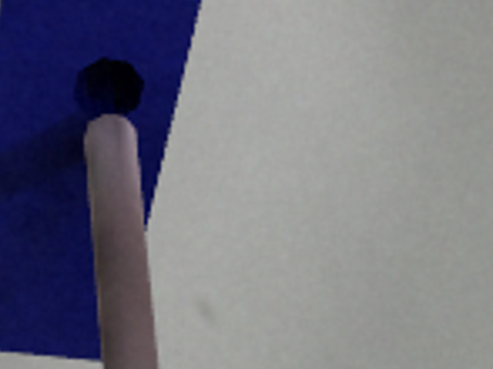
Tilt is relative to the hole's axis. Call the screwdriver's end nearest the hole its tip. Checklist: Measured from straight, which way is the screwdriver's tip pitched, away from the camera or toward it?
The tip is pitched 6° toward the camera.

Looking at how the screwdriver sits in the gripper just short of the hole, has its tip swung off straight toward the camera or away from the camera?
Its tip has swung 6° toward the camera.

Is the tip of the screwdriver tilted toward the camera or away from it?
toward

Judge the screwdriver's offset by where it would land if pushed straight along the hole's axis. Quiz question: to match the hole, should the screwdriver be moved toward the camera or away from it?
Toward it

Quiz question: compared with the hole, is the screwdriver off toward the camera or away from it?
Away from it

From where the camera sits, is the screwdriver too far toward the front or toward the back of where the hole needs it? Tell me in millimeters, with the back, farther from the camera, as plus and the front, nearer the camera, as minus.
+3.2 mm
